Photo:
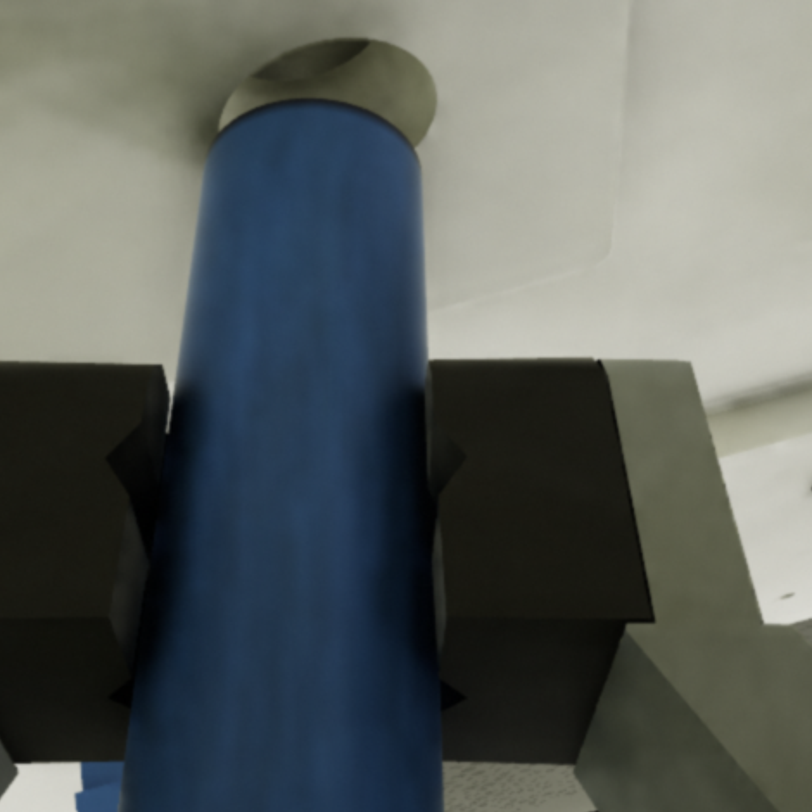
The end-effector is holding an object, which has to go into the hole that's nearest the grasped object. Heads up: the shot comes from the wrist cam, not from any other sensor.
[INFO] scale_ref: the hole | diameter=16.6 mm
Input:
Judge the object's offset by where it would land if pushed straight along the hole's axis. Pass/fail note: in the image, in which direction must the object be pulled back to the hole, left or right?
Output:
Right
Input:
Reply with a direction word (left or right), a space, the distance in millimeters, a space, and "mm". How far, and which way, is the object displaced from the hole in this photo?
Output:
left 2.2 mm
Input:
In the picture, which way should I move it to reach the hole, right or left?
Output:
right
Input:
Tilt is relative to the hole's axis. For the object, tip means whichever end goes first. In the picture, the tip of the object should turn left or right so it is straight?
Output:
left
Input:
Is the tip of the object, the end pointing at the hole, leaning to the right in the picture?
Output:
Yes
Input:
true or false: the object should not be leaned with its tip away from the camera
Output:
true
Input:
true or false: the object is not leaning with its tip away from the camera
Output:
false
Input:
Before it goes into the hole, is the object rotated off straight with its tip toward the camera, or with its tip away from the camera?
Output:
It's rotated with its tip away from the camera.
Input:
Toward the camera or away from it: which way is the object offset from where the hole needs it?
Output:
Toward
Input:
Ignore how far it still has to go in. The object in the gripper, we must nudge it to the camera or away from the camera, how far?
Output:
Away from the camera, 0.7 mm.
